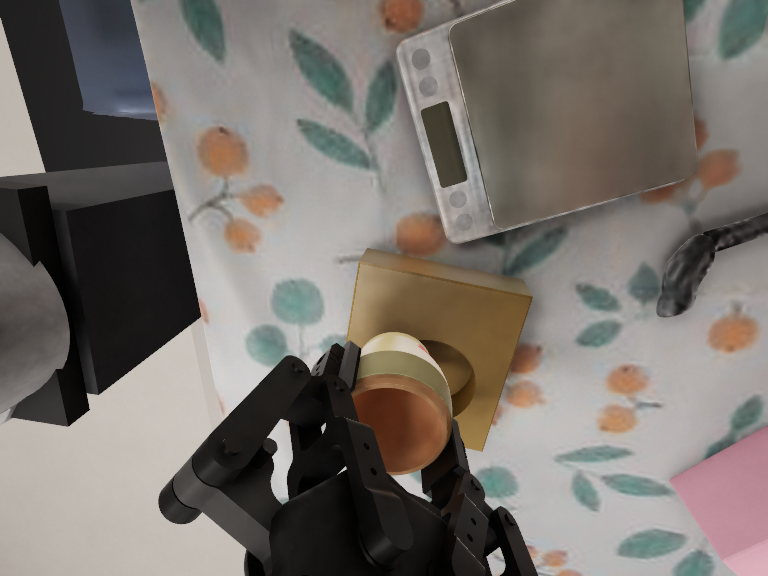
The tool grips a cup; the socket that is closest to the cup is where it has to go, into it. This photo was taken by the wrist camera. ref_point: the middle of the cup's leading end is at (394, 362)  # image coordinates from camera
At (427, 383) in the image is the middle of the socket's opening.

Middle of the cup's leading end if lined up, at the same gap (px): (426, 388)
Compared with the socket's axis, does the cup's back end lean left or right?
Right
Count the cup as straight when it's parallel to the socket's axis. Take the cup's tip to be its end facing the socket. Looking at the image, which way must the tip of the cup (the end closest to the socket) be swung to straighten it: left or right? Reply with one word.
right
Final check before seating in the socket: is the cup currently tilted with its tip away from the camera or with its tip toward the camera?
It is tilted with its tip 2° toward the camera.
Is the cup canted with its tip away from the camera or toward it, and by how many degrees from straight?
Tip toward the camera, 2°
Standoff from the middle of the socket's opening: 5 mm
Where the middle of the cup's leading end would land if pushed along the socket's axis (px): (395, 358)
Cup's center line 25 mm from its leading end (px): (392, 389)
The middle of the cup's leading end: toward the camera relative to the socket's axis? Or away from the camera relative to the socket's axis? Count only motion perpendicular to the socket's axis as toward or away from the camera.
Toward
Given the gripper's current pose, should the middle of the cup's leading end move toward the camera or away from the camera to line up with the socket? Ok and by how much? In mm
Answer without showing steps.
Away, 13 mm
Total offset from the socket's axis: 24 mm
